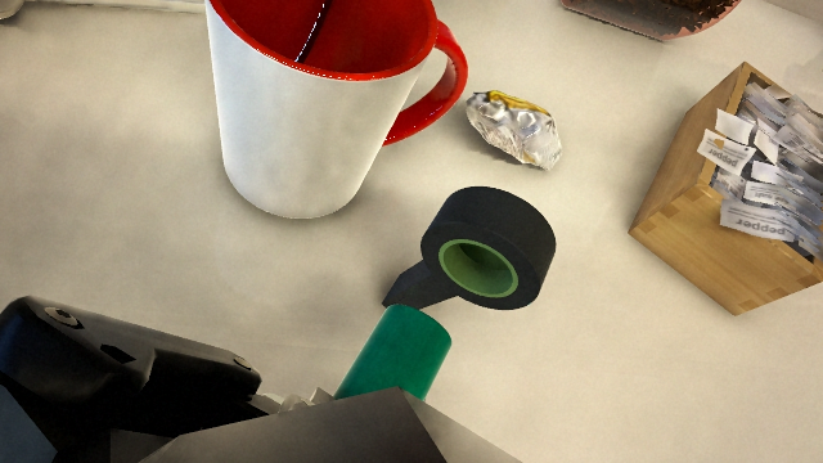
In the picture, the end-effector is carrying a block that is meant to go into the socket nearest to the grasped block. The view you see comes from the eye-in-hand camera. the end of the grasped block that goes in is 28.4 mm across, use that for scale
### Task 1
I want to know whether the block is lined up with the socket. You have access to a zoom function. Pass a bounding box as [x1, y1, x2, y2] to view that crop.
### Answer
[360, 220, 560, 420]
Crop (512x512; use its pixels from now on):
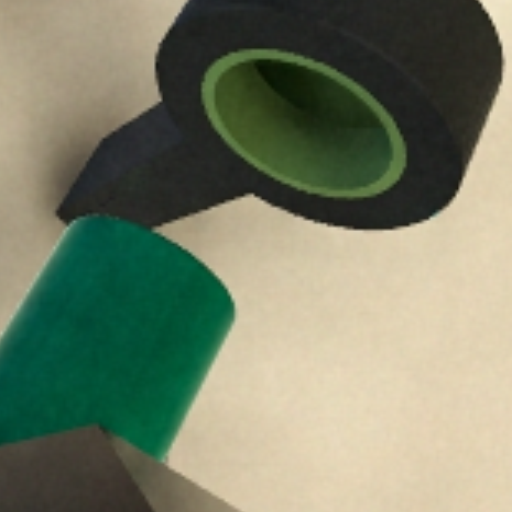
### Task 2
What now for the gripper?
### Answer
Swing the block's rear end 3° toward the viewer, pivoting on its leading end. Move the block 9.3 mm to the right and 11.4 mm toward the viewer. Then push it straight in.
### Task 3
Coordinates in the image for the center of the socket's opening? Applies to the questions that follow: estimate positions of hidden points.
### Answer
[300, 126]
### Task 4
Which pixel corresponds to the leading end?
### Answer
[151, 271]
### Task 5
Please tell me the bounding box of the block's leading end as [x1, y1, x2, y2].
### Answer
[68, 211, 238, 327]
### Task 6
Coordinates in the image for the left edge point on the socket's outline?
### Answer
[216, 82]
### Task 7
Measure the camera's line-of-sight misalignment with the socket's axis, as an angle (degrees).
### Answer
55
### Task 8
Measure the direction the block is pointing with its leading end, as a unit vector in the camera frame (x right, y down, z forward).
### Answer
[0.47, -0.72, 0.52]
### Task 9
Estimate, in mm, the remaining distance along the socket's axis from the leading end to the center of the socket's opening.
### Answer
27.9 mm
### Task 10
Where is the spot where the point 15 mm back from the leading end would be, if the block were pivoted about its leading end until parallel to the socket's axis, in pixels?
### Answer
[104, 355]
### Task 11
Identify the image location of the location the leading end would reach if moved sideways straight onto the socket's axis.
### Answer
[225, 271]
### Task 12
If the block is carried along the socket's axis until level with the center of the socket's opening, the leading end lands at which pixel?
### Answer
[228, 134]
